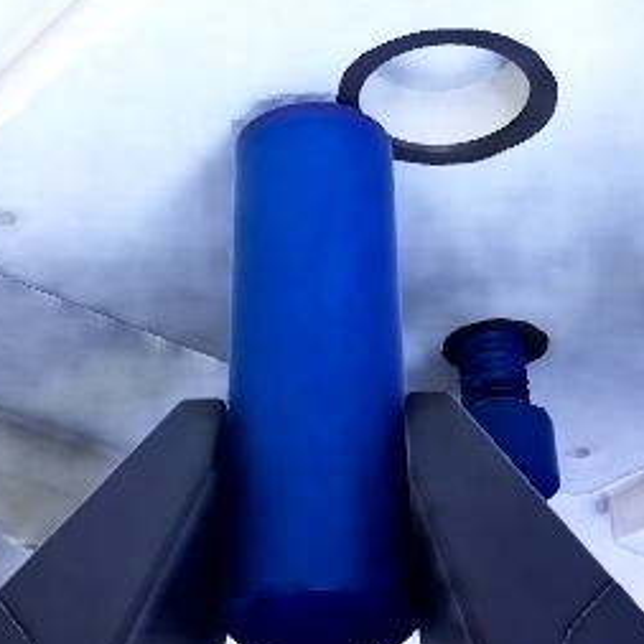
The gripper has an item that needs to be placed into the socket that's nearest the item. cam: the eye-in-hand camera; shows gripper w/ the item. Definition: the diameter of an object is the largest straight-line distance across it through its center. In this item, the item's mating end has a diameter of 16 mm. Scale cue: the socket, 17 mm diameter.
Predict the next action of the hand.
Shift the item 13.4 mm to the right and 3.7 mm nearer to the camera. Then slide it straight in.
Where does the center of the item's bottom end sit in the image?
x=312, y=148
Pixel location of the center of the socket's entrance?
x=444, y=100
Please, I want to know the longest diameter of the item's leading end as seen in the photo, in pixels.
158
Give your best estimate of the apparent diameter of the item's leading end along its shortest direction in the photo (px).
98
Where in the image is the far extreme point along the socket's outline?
x=444, y=152
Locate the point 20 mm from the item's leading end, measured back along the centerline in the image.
x=317, y=318
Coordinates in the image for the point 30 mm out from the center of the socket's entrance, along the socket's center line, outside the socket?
x=467, y=367
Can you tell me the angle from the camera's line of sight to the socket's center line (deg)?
51.7
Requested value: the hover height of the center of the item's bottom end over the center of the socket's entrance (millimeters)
2.5
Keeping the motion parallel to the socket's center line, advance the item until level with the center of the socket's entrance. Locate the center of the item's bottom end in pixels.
x=312, y=129
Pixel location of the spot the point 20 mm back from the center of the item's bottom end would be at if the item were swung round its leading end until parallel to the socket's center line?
x=316, y=320
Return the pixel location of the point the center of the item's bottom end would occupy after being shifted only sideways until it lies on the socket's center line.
x=445, y=119
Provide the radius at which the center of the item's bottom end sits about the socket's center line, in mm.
13.9
